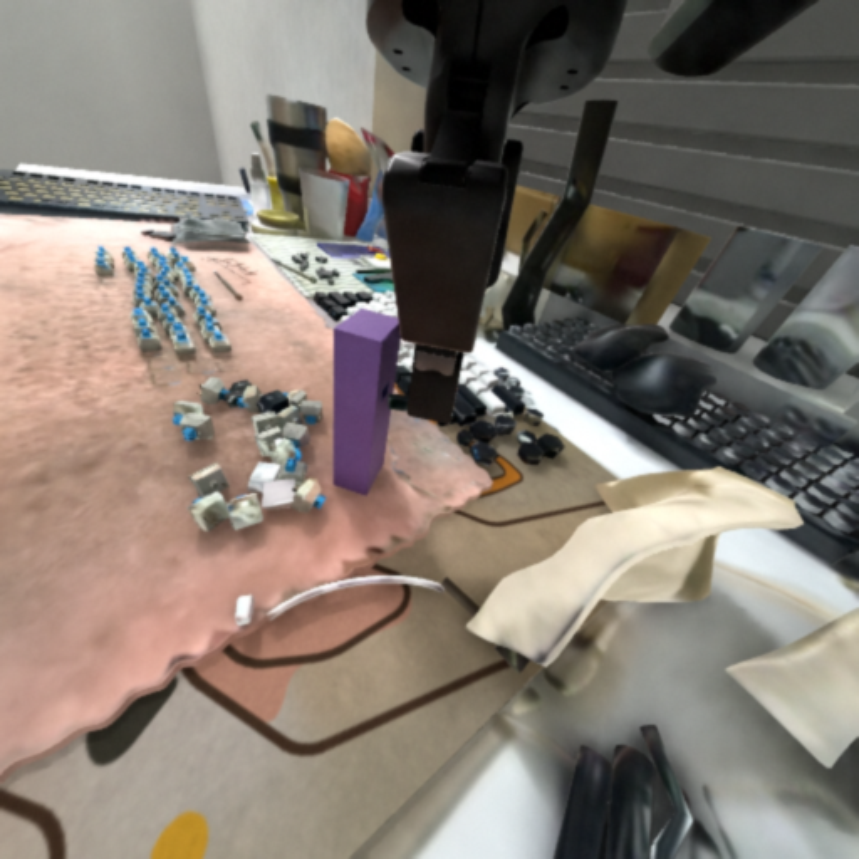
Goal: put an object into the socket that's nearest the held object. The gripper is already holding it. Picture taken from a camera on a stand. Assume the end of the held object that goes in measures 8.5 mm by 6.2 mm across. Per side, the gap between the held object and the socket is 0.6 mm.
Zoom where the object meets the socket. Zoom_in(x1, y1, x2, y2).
zoom_in(330, 300, 500, 470)
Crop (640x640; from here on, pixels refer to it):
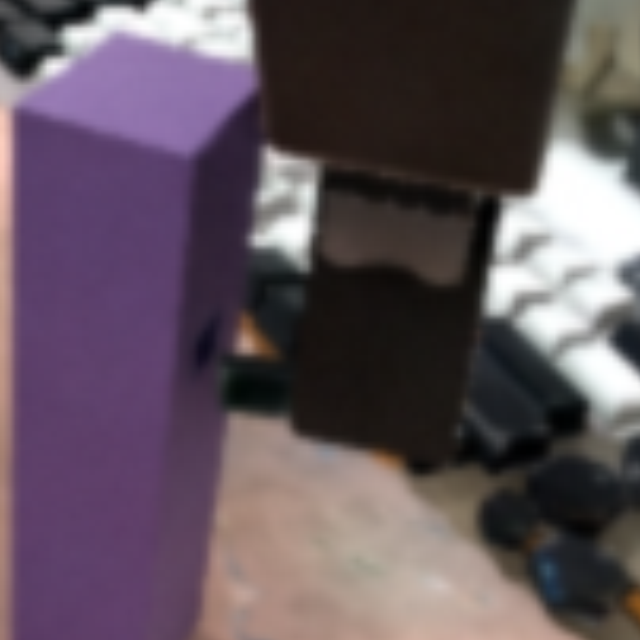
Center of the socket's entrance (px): (206, 344)
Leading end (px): (214, 376)
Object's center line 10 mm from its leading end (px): (285, 388)
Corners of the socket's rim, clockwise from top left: (221, 304), (216, 350), (191, 385), (197, 338)
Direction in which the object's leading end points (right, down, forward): [-0.98, -0.17, 0.12]
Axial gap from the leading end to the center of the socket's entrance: 2 mm
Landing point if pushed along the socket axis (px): (203, 373)
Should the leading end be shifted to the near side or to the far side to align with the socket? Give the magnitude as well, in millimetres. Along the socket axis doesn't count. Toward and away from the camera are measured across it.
Hard to tell from this view: somewhere between 6 mm to the near side and 9 mm to the far side. A closer look or another angle would help.
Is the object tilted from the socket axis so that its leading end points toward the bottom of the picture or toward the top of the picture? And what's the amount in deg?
7 degrees down
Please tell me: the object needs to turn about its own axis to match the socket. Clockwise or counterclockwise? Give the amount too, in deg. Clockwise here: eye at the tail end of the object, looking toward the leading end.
Unclear from this view: probably between 4 degrees counterclockwise and 52 degrees counterclockwise. A closer look or another angle would help.
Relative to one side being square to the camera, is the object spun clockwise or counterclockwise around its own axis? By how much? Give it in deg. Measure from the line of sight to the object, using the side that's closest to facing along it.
Can't tell exactly from this view: somewhere between 3 degrees clockwise and 45 degrees counterclockwise. A closer look or another angle would help.
